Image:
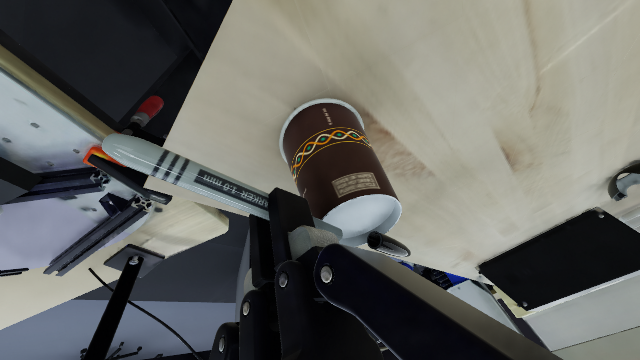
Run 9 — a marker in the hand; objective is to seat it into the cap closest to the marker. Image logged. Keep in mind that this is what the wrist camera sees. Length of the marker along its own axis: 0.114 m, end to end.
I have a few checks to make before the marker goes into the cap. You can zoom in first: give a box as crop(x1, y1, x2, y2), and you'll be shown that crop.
crop(290, 190, 390, 290)
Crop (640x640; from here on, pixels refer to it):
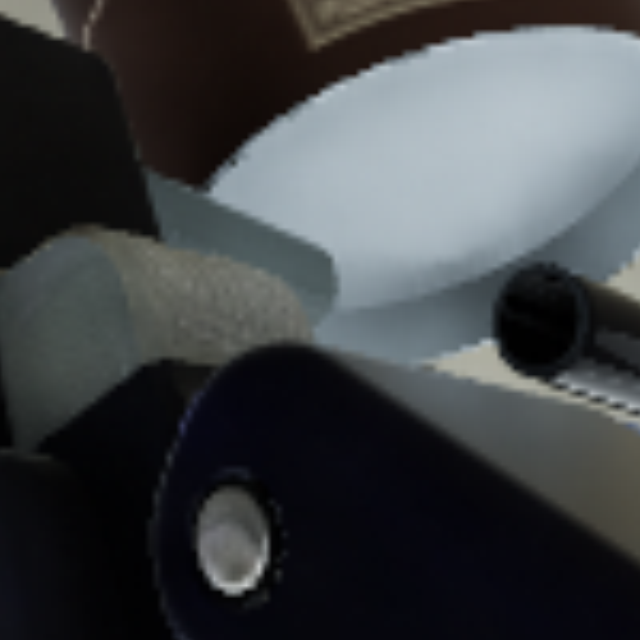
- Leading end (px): [303, 288]
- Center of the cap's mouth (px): [538, 319]
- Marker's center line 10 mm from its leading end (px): [232, 259]
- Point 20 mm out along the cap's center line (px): [428, 276]
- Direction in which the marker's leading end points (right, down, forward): [0.72, 0.42, 0.55]
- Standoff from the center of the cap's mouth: 32.5 mm
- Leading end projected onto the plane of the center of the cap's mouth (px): [494, 355]
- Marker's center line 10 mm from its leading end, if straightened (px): [232, 263]

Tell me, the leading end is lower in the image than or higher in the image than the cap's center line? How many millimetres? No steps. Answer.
Lower, 5.4 mm

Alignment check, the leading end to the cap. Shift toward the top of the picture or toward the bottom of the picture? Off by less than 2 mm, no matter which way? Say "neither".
Up

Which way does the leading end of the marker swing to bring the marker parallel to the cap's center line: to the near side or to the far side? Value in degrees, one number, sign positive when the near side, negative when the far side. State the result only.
-2

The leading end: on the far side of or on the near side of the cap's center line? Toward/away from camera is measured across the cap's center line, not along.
Far side

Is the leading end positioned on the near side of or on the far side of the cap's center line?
Far side
